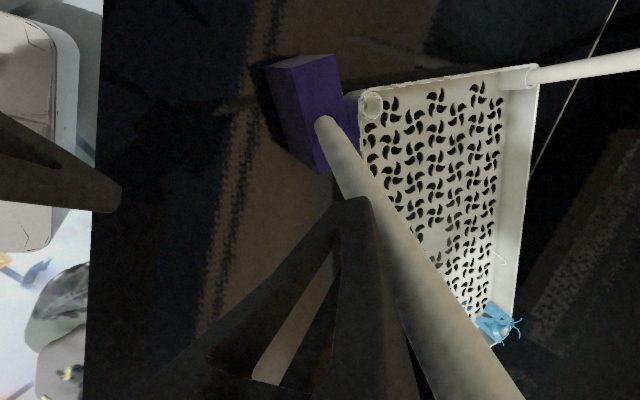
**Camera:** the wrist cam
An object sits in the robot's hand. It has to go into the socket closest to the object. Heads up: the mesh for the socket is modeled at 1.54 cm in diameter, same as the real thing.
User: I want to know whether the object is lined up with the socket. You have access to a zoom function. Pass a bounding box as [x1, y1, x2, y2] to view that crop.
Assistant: [240, 60, 380, 200]
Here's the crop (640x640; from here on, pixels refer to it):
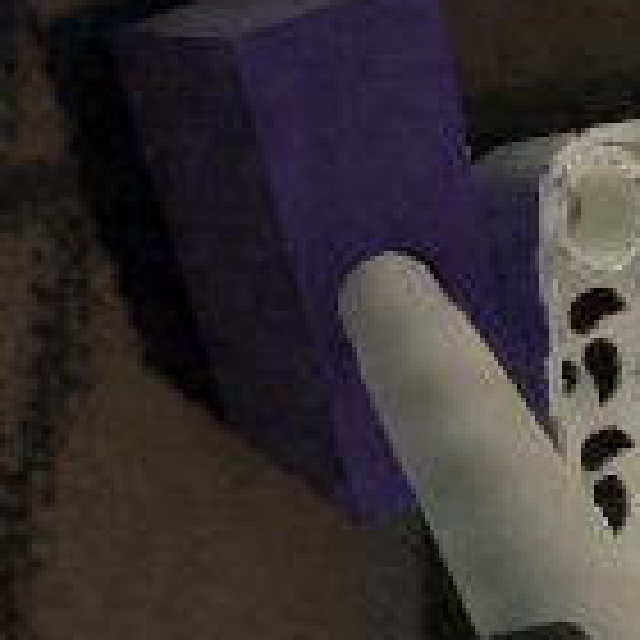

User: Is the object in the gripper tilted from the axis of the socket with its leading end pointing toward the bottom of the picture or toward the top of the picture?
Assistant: up

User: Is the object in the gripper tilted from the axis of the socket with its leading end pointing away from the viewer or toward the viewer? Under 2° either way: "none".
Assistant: away

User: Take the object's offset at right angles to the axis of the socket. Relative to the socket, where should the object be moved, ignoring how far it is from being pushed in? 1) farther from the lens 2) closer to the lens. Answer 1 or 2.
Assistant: 1

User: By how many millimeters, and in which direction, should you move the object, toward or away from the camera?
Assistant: 8.2 mm away from the camera
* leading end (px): (386, 299)
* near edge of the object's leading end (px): (343, 279)
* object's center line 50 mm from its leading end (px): (490, 484)
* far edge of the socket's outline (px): (441, 323)
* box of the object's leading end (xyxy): [337, 250, 435, 346]
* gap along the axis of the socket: 12.2 mm
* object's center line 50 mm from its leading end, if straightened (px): (607, 390)
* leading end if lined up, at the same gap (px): (437, 322)
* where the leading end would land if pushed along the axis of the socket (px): (347, 283)
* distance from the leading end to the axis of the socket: 8.2 mm
